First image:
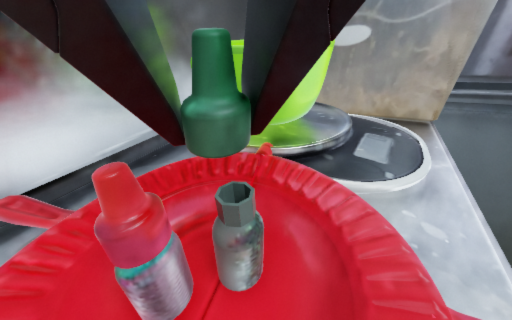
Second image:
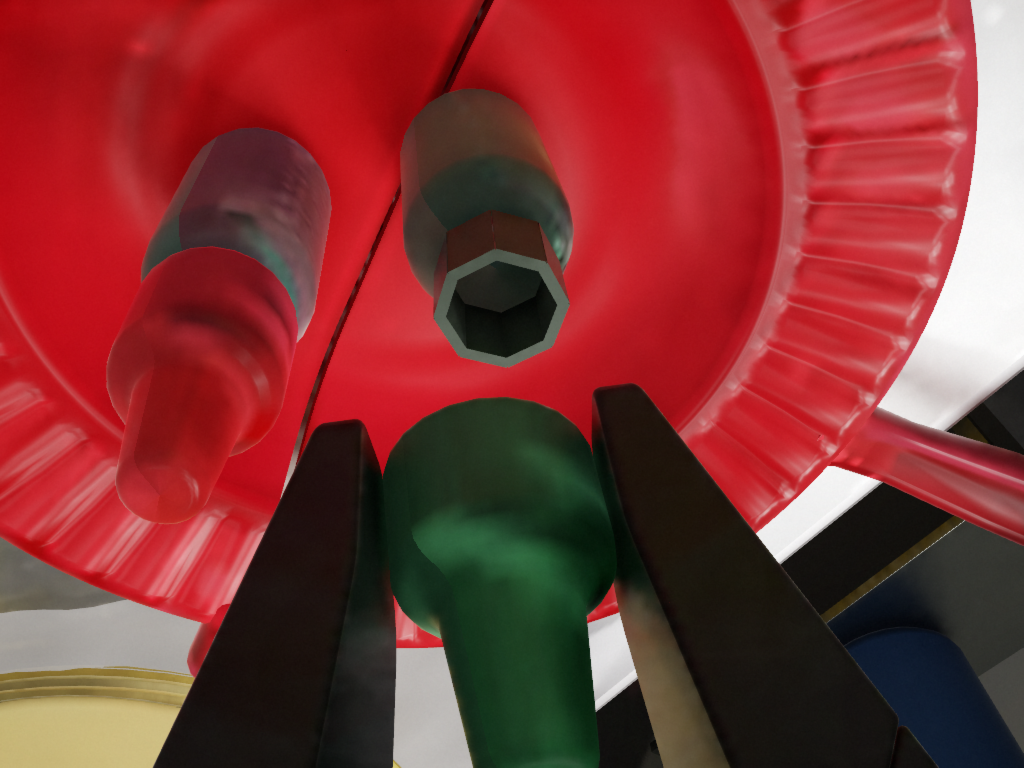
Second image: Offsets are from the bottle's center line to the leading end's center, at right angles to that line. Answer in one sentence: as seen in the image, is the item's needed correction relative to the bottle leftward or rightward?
Its needed correction is rightward.
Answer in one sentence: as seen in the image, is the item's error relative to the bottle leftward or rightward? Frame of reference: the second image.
Its error is leftward.
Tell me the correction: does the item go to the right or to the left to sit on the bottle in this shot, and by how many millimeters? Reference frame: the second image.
To the right, 3 millimeters
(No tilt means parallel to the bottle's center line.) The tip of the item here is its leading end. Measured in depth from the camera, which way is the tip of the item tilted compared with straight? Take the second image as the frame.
Toward the camera
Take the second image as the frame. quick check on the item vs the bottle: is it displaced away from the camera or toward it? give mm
away from the camera, 4 mm
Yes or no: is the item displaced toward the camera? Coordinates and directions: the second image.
No
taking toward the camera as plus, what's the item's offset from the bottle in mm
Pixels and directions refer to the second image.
-4 mm
